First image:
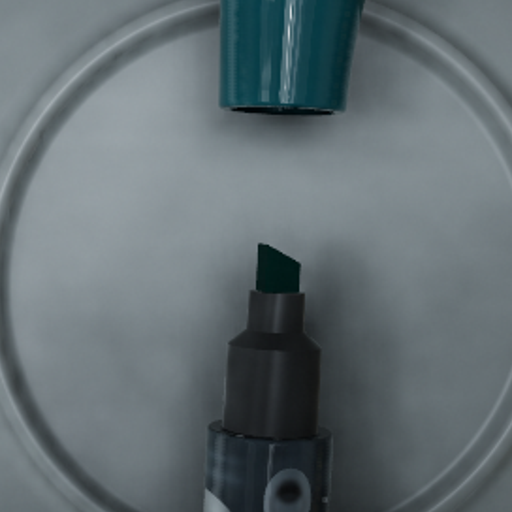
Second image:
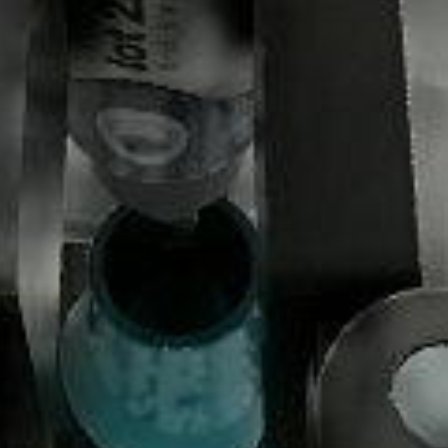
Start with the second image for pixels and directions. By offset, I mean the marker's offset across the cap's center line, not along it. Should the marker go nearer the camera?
No

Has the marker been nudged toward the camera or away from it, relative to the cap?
Toward it
